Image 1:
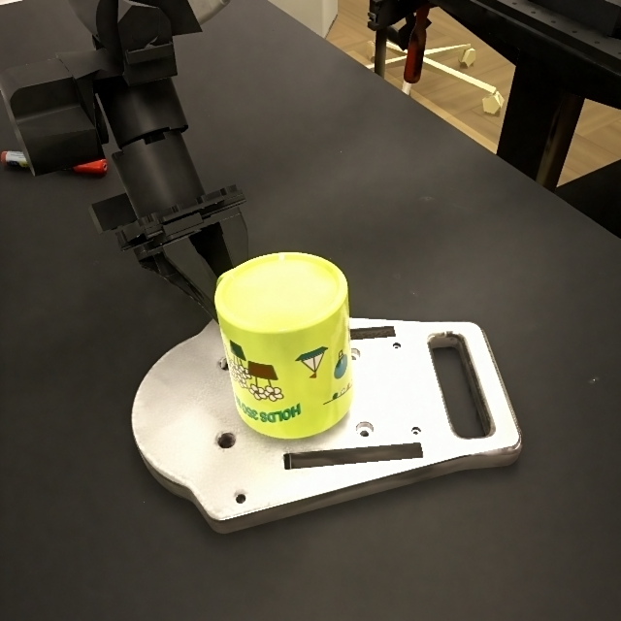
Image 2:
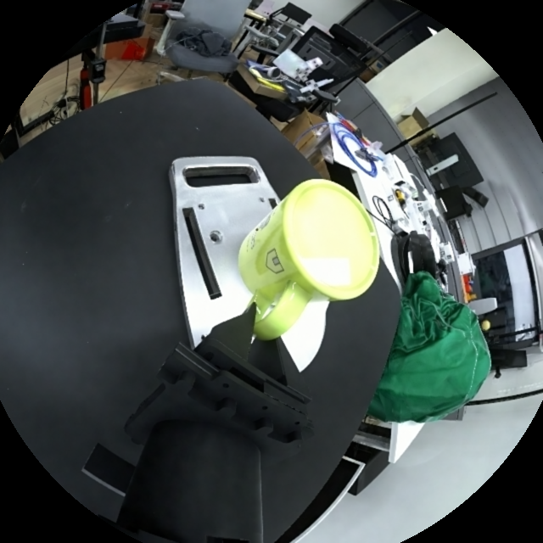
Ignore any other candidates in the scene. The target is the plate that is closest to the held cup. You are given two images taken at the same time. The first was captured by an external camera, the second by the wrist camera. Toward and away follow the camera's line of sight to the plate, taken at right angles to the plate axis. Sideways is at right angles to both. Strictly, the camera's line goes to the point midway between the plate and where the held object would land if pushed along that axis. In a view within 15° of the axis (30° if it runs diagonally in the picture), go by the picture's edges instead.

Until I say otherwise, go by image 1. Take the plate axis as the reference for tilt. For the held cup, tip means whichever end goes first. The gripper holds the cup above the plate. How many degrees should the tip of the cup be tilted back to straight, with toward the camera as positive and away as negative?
-9°
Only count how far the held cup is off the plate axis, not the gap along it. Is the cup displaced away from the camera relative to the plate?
No
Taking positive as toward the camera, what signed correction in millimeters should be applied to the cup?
-13 mm
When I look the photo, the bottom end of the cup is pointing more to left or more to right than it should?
right
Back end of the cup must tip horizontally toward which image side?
Right
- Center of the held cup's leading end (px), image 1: [294, 393]
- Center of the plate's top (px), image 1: [318, 392]
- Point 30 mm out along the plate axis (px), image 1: [317, 368]
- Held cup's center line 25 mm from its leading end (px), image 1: [291, 368]
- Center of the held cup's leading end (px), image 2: [278, 263]
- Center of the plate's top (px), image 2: [254, 255]
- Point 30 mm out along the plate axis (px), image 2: [268, 246]
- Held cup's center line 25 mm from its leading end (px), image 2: [289, 258]
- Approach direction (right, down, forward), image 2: [-0.51, 0.25, 0.82]
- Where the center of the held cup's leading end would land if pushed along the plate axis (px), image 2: [269, 268]
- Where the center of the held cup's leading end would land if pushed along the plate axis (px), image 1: [296, 408]
